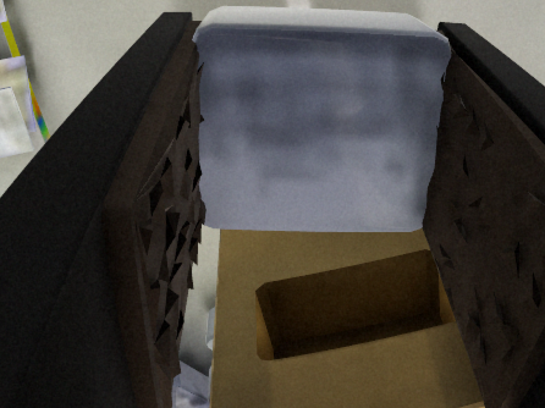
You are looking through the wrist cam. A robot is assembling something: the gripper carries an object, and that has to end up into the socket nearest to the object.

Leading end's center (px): (309, 205)
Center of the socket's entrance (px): (354, 302)
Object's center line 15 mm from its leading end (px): (315, 107)
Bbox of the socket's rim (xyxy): [255, 246, 468, 362]
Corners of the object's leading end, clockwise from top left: (209, 177), (400, 182), (425, 236), (196, 232)
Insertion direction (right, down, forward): [0.20, 0.89, 0.40]
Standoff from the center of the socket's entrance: 22.0 mm
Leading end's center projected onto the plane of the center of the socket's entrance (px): (331, 313)
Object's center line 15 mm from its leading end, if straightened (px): (289, 112)
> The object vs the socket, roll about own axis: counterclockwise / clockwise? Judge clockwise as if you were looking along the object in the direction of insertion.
Clockwise
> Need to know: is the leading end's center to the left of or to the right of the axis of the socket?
Left
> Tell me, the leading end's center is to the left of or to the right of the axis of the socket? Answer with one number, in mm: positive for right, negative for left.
-4.2
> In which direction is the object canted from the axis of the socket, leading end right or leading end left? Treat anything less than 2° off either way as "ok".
Left
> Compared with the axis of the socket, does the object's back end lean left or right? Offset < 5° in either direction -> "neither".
Right
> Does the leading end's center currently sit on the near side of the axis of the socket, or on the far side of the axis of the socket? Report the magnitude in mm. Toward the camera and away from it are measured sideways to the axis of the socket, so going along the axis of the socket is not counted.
1.6 mm to the near side
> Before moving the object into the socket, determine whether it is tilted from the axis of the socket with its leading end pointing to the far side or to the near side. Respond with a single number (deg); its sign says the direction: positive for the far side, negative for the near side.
-4
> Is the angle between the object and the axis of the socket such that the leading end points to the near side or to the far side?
Near side
